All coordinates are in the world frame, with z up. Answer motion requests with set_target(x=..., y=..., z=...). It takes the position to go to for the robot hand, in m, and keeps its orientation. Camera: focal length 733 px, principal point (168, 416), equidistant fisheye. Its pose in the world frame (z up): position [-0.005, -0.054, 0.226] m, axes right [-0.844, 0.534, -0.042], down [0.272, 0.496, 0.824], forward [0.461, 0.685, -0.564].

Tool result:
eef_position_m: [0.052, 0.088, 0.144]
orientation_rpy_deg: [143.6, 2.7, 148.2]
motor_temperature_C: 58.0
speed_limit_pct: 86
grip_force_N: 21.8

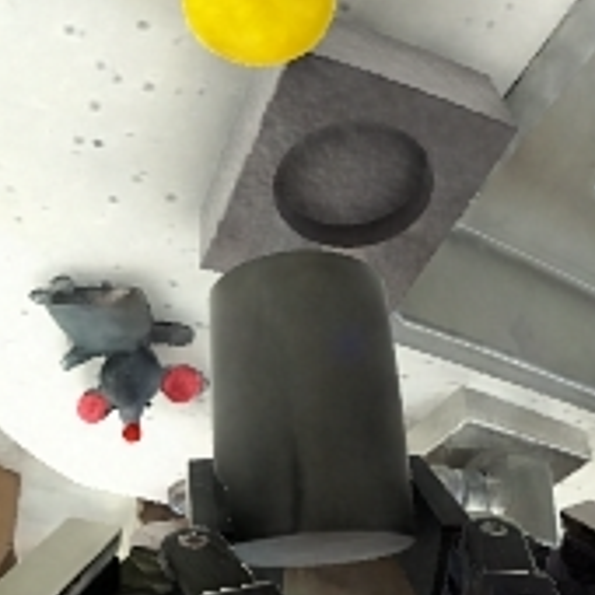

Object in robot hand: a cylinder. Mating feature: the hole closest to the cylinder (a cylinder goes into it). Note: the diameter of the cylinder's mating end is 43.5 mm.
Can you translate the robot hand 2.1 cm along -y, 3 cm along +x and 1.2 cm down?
set_target(x=0.082, y=0.067, z=0.132)

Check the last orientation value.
[143.6, 2.7, 148.2]
